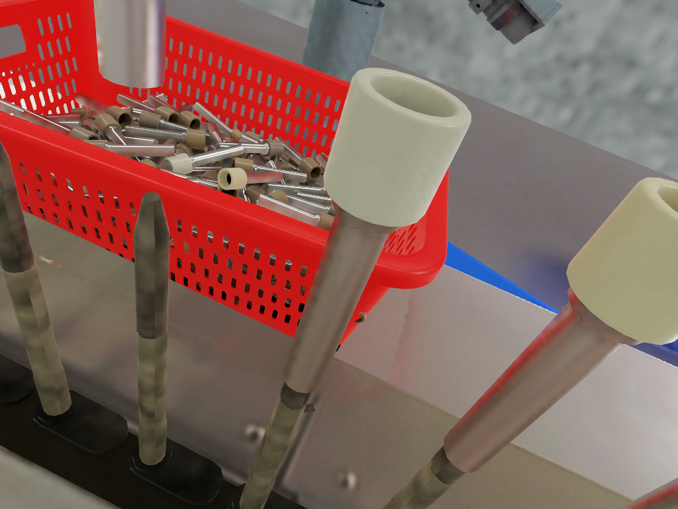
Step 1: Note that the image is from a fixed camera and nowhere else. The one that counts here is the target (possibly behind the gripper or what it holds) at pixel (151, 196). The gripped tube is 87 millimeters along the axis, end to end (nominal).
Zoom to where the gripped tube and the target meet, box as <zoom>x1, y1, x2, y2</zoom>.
<zoom>20, 0, 290, 270</zoom>
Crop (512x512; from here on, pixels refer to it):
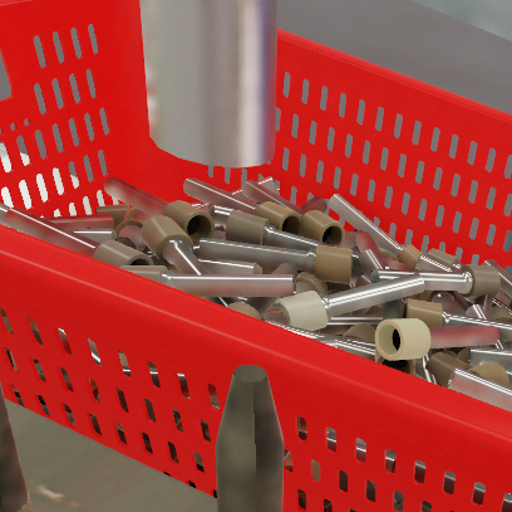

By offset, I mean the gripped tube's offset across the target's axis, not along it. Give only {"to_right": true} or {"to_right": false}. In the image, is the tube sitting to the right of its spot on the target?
{"to_right": false}

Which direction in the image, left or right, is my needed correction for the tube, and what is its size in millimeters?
Right, 3 mm

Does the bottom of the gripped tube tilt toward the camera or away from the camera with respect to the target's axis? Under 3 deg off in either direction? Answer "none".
none

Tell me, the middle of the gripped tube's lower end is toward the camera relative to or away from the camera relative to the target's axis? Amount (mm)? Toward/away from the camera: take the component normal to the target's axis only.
Away, 2 mm

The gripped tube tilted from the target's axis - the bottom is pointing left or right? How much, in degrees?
0 deg

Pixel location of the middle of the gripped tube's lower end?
(214, 143)

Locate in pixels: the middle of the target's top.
(249, 373)

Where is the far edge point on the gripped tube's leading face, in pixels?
(215, 122)

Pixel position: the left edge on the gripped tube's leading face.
(150, 134)

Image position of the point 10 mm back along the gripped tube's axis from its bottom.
(211, 43)

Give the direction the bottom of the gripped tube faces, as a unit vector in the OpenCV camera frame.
[-0.27, 0.75, 0.61]

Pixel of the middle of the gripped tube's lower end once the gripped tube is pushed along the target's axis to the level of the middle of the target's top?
(221, 364)
